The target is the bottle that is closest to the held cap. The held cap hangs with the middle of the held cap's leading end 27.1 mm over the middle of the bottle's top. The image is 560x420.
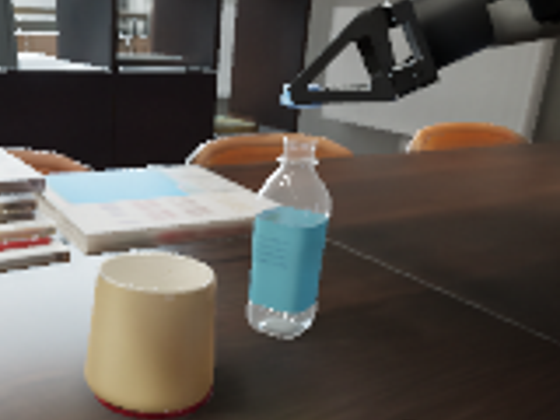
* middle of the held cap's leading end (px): [301, 105]
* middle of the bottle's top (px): [300, 140]
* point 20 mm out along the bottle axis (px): [302, 115]
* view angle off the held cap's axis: 85 degrees
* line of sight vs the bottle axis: 81 degrees
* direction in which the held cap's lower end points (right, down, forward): [-0.04, 0.94, 0.34]
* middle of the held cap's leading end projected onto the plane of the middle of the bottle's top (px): [297, 138]
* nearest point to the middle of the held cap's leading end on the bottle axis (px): [303, 106]
